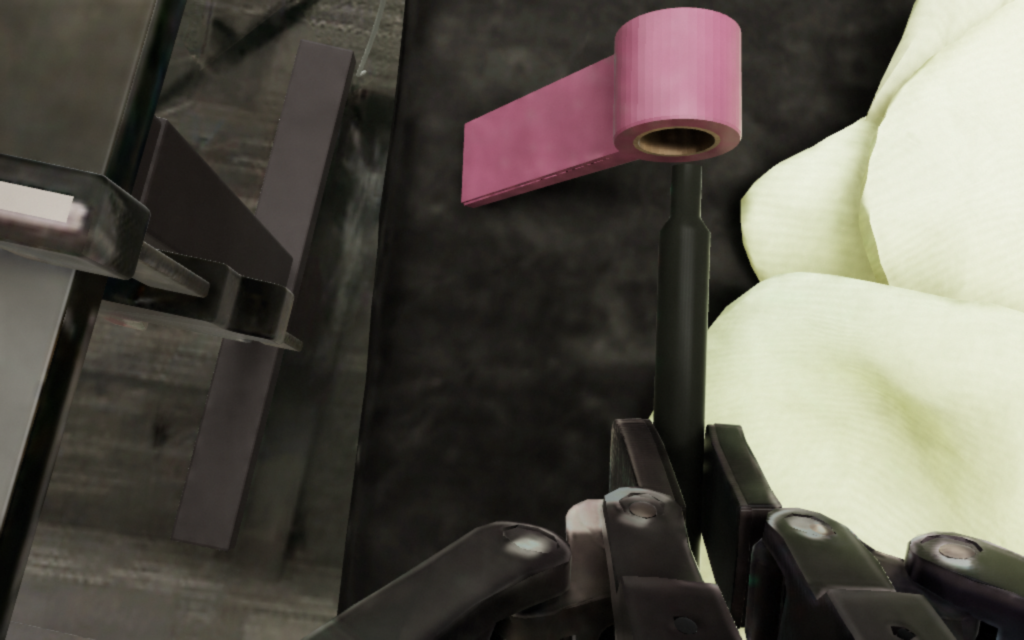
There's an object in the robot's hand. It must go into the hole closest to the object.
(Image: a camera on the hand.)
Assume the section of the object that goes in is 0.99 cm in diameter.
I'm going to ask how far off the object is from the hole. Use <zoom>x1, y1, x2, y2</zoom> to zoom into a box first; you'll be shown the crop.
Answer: <zoom>540, 110, 790, 360</zoom>
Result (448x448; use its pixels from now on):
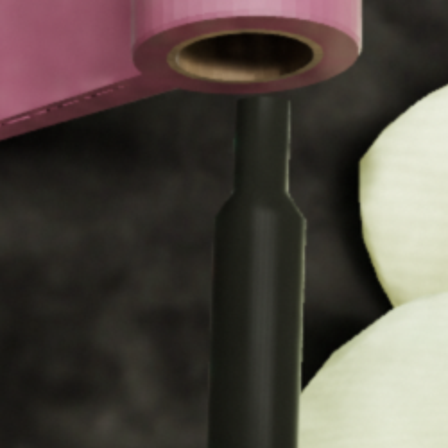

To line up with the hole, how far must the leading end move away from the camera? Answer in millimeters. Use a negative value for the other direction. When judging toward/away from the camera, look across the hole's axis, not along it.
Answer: -1.7

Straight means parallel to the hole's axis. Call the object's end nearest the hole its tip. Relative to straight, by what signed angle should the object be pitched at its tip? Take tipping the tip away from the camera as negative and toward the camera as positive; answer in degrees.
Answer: -8°

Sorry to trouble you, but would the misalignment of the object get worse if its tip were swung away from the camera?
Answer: No

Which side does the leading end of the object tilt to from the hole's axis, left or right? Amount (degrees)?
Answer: 1° right

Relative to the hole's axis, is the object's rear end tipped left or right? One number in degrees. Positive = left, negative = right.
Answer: 1

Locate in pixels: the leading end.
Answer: (262, 101)

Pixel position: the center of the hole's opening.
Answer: (244, 57)

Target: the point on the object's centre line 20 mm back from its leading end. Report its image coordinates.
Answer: (256, 282)

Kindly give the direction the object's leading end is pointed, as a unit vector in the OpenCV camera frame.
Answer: [0.03, -1.00, 0.00]

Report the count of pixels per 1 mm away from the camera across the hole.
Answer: 3.2

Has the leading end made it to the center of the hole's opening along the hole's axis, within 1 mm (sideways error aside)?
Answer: No

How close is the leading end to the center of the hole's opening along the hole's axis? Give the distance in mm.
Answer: 4.6 mm

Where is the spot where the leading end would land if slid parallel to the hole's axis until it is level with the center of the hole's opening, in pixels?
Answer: (262, 62)
